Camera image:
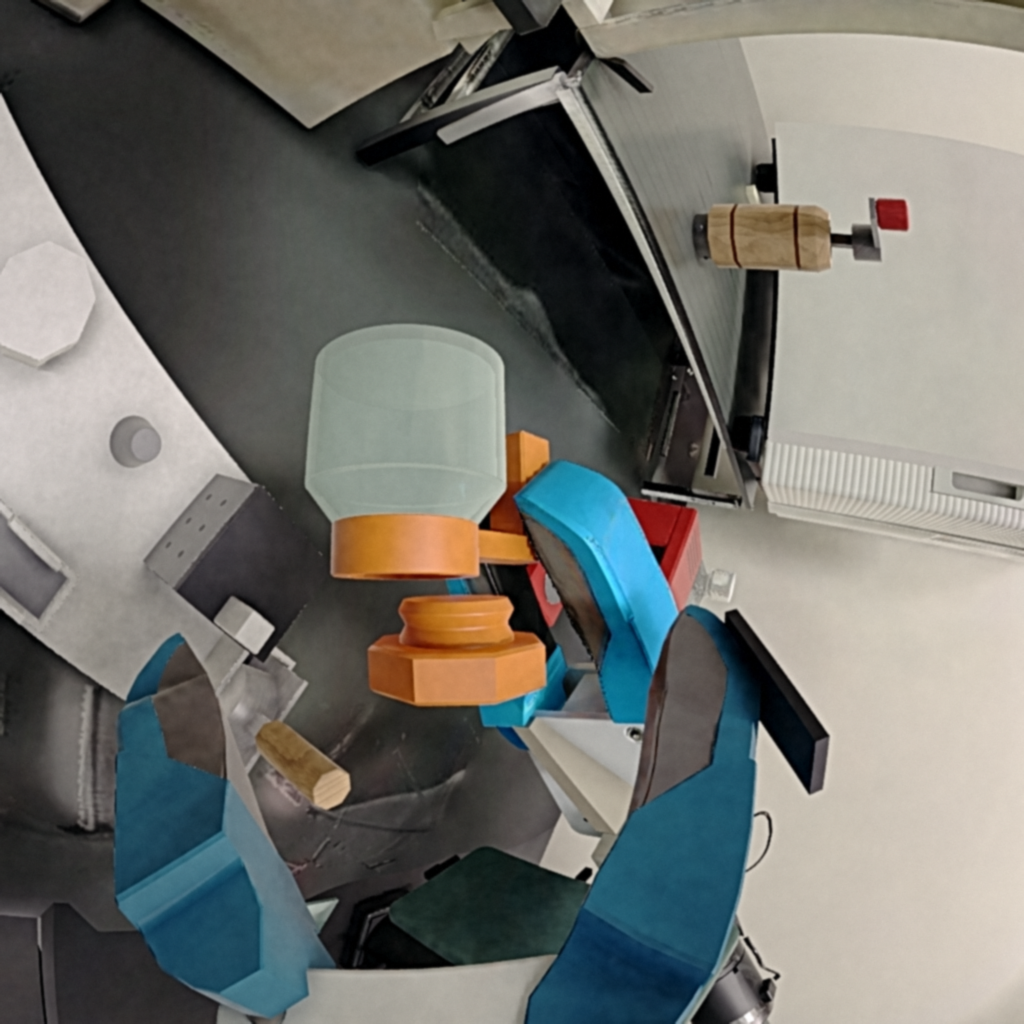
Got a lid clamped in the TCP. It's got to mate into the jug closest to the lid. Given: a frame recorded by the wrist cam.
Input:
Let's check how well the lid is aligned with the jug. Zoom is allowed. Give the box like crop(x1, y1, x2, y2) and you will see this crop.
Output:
crop(250, 470, 620, 840)
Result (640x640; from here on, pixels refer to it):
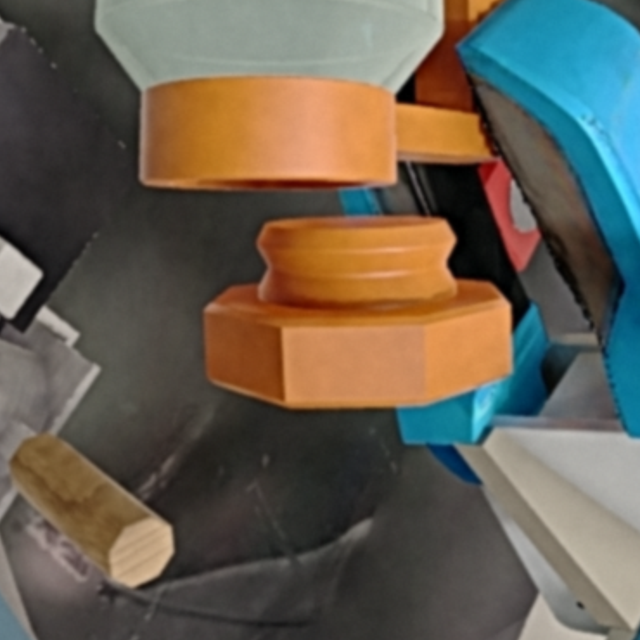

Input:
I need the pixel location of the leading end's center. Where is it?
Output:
(355, 222)

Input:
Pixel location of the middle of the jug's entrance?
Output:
(268, 184)

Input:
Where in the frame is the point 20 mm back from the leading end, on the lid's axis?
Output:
(359, 351)

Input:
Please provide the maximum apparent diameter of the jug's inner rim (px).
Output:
200 px

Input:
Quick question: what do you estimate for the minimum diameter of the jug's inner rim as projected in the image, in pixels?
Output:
9 px

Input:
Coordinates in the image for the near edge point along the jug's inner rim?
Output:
(262, 179)

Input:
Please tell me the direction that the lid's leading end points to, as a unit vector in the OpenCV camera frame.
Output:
[-0.03, -0.99, 0.10]

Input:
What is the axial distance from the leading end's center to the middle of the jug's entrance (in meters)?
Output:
0.0060 m

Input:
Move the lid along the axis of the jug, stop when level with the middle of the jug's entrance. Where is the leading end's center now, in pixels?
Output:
(355, 183)

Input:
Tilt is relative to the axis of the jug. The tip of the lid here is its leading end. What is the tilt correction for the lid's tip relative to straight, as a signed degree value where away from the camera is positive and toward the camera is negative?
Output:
+4.0°

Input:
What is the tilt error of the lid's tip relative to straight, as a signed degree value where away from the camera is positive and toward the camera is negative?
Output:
-4.0°

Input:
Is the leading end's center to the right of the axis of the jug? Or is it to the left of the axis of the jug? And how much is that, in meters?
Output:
right, 0.0134 m

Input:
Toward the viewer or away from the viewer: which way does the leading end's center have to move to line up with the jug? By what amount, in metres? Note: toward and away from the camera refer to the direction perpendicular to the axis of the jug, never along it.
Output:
Hard to tell from this view: probably between 0.0010 m away and 0.0180 m away. I'd look again from closer, or from another side.

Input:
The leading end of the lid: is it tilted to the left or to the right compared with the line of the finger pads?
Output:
right

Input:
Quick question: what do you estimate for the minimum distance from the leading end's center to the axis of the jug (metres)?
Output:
0.0141 m
